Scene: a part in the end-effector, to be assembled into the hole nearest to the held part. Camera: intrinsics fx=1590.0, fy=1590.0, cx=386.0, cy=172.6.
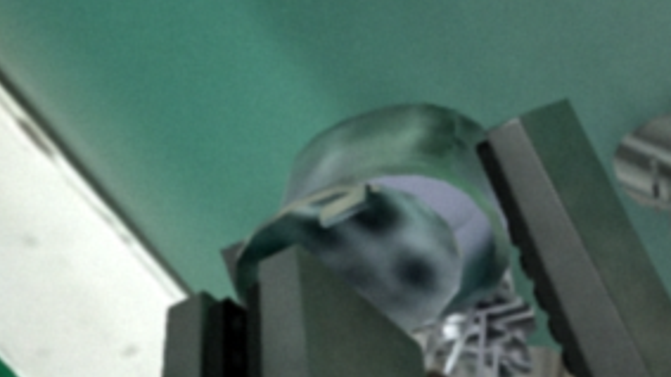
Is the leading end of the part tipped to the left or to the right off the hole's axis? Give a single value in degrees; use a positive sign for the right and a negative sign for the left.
-1
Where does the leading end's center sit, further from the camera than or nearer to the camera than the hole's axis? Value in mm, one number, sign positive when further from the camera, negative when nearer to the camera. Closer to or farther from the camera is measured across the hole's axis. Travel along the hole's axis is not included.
-7.7
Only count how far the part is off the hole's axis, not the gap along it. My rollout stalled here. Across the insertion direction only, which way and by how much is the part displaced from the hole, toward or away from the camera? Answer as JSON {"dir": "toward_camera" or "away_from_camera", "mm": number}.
{"dir": "toward_camera", "mm": 7.7}
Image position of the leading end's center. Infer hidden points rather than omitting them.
(348, 267)
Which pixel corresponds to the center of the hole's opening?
(390, 252)
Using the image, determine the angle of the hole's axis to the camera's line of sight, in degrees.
40
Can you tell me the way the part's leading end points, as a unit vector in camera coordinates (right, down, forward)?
[0.07, -0.60, 0.79]
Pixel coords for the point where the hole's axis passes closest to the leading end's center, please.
(381, 327)
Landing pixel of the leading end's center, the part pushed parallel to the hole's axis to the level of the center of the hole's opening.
(360, 194)
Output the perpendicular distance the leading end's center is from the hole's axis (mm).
8.8
